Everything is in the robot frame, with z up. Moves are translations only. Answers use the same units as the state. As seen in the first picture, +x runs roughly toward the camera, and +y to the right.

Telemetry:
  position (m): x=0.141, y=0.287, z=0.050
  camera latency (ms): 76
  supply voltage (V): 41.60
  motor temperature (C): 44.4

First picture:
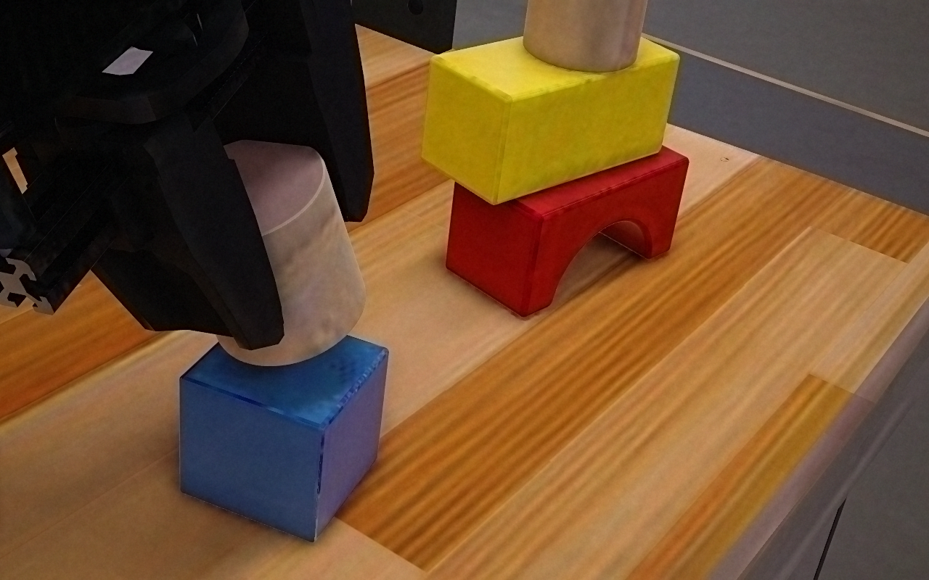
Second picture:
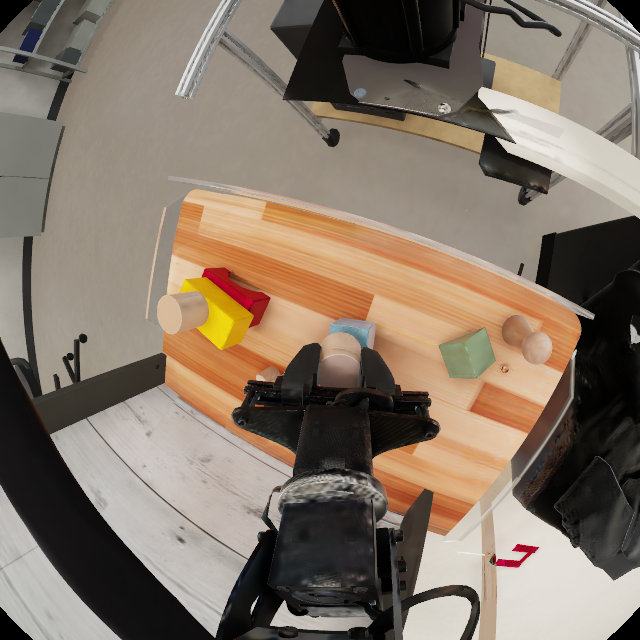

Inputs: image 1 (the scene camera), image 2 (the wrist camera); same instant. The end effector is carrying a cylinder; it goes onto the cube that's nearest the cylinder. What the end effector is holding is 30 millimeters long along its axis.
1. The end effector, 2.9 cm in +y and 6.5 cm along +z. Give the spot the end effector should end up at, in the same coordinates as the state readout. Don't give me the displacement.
x=0.141, y=0.316, z=0.115
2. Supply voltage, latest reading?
41.60 V
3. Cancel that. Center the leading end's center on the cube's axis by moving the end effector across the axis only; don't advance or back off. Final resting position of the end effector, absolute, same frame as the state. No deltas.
x=0.143, y=0.287, z=0.050
